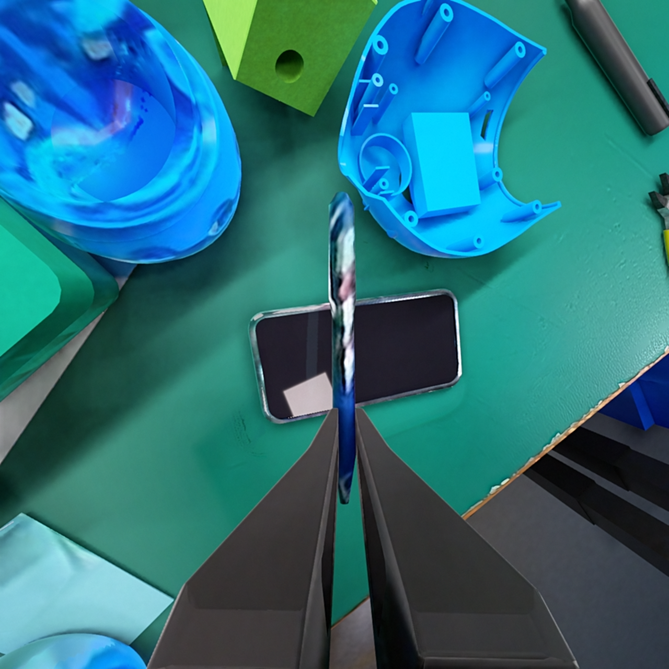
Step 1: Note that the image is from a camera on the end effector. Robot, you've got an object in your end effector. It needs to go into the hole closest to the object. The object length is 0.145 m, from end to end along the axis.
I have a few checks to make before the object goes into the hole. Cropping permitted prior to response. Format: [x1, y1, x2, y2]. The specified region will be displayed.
[130, 0, 460, 330]
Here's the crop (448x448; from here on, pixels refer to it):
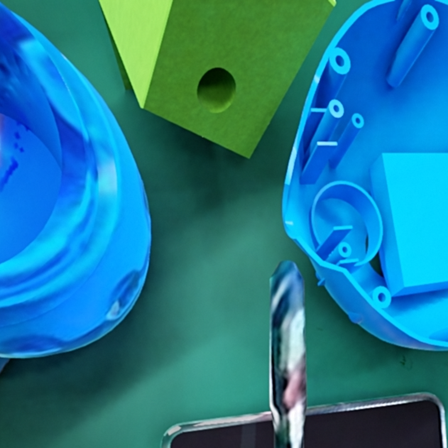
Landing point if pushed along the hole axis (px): [213, 84]
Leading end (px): [286, 264]
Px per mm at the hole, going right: 2.8
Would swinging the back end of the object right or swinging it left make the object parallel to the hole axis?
Right
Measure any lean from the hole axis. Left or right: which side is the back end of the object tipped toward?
Left
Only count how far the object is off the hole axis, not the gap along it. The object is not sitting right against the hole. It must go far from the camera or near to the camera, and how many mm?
Far from the camera, by 2.5 mm.
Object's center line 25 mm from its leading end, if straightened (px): [313, 328]
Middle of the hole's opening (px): [216, 91]
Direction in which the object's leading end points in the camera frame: [-0.01, -1.00, 0.04]
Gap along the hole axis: 74.4 mm
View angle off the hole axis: 39°
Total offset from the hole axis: 2.5 mm
